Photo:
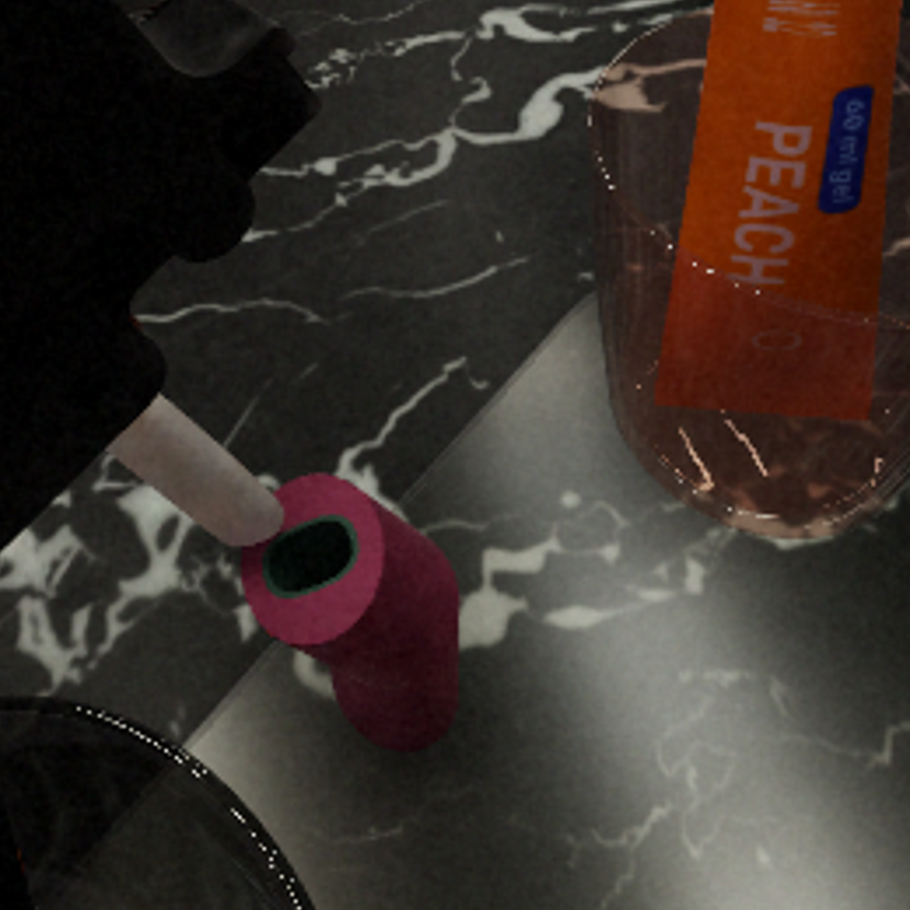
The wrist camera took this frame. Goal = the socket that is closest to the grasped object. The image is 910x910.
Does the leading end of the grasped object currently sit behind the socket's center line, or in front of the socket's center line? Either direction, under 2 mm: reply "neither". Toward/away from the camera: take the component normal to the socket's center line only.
behind

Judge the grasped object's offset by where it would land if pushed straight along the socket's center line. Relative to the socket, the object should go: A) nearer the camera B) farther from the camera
A

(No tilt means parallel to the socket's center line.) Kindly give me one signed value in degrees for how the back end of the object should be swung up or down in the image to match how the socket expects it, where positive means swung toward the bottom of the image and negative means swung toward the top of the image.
+6°

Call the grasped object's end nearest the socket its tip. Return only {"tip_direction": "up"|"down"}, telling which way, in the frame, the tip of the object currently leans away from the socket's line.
{"tip_direction": "down"}

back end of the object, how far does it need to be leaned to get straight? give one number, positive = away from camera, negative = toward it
-6°

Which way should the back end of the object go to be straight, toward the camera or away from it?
Toward the camera, by 6°.
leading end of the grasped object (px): (264, 533)
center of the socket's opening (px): (309, 556)
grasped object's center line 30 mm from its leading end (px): (169, 452)
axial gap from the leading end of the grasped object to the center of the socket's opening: 2.3 mm
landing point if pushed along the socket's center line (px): (271, 537)
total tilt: 8°
